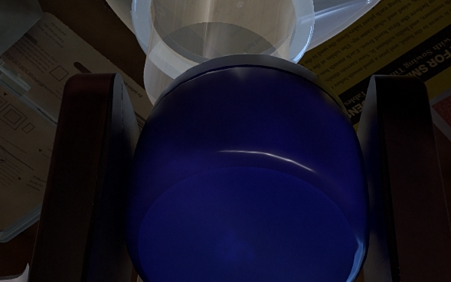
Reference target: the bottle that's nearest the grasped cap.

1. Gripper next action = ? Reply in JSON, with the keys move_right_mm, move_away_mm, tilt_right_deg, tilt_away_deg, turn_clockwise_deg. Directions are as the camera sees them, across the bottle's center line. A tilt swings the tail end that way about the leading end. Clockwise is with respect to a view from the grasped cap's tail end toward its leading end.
{"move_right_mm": -5.7, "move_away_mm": -2.2, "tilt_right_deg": 0, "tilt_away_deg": 7, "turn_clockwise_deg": 0}
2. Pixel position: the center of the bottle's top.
(215, 83)
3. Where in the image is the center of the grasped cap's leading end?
(249, 140)
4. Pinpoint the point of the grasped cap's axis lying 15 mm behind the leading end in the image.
(246, 211)
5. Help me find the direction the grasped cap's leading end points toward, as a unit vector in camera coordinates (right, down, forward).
[0.05, -0.45, 0.89]
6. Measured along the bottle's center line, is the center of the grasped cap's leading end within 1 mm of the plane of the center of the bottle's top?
no
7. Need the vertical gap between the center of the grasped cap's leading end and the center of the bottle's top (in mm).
10
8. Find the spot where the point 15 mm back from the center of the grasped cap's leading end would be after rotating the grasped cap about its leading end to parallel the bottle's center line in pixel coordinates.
(246, 221)
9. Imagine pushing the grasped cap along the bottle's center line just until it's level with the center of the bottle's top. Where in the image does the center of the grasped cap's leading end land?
(250, 96)
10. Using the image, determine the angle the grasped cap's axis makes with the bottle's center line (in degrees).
7
